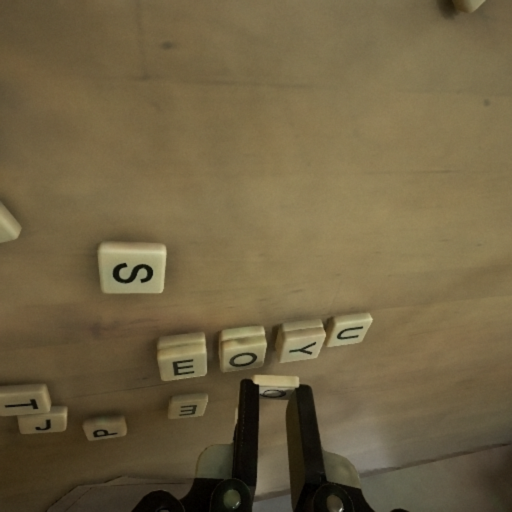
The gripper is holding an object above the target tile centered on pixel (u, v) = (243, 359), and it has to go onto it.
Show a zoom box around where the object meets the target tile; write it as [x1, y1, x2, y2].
[200, 280, 360, 440]
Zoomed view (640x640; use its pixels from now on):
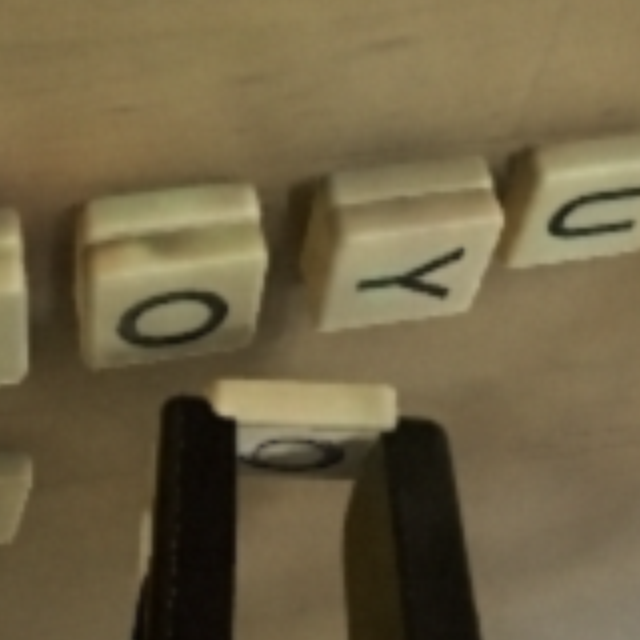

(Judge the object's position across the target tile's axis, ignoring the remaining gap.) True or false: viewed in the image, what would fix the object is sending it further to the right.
False

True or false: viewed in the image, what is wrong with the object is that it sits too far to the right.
True

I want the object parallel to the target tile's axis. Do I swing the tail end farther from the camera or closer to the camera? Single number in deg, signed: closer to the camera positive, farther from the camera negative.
6

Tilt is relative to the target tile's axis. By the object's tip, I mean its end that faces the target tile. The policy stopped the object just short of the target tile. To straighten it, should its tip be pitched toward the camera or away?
Its tip should be pitched away from the camera.

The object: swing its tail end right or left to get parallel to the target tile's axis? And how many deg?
Right, 13 deg

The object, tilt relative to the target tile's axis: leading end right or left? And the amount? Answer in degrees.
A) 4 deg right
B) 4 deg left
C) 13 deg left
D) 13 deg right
D

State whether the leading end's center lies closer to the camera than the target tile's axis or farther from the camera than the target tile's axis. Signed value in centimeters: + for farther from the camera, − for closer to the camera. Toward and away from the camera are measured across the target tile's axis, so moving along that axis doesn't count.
0.8

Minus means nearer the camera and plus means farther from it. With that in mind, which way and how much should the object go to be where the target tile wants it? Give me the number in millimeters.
-8 mm

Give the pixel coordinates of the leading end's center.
(292, 411)

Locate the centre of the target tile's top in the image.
(174, 317)

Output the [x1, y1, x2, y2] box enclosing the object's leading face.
[197, 376, 398, 442]

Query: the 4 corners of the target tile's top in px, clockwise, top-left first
(85, 280), (272, 255), (254, 350), (82, 375)

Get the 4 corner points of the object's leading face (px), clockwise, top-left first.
(207, 376), (398, 384), (369, 442), (197, 435)

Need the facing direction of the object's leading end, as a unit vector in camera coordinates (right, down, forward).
[0.02, -0.79, 0.61]

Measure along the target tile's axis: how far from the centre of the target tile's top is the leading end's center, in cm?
0.9 cm

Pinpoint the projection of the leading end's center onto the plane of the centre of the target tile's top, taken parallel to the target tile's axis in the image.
(272, 331)
